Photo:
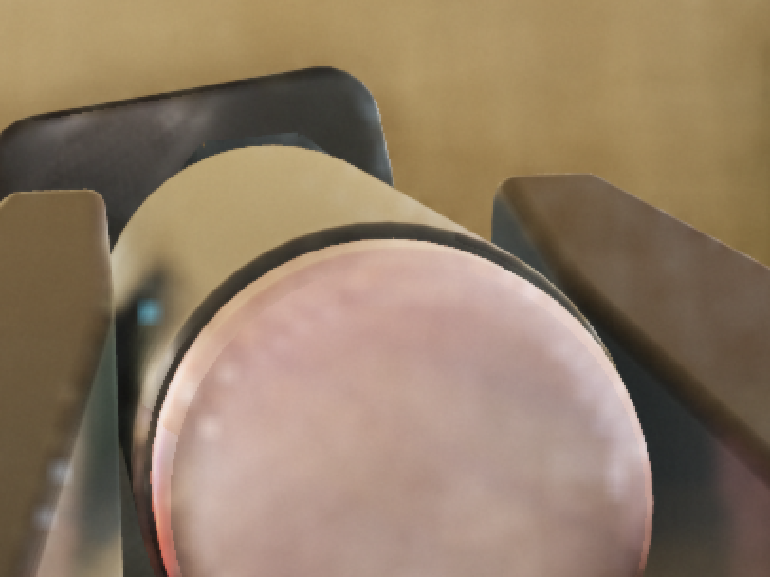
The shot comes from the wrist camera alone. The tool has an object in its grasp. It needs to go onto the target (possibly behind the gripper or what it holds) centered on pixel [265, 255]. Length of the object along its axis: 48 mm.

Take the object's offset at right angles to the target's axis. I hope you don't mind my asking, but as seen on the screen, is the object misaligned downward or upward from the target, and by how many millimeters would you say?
Downward, 3.5 mm
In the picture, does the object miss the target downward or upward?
It misses downward in the picture.
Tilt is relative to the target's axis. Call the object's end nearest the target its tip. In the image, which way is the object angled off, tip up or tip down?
Tip up
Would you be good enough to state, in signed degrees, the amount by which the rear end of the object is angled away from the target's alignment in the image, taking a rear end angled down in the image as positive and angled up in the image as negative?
+12°
